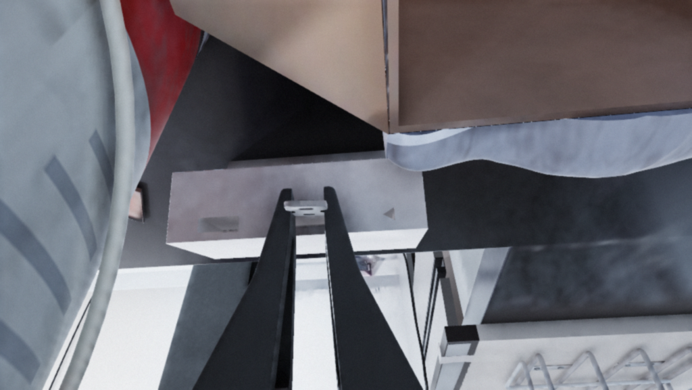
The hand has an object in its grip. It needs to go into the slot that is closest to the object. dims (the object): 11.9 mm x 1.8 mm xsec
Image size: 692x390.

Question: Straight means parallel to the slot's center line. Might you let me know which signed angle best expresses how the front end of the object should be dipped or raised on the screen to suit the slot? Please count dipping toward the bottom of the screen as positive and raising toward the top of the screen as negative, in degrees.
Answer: +10°

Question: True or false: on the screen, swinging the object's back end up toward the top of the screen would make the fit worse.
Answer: False

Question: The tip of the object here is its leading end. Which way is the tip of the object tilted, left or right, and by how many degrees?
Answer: Left, 8 degrees

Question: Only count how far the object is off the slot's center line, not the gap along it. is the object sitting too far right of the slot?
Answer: yes

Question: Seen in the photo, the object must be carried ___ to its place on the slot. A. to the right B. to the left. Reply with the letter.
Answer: B

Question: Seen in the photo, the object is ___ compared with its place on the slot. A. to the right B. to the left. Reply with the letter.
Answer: A

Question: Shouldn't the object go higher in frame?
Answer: No

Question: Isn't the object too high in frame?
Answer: Yes
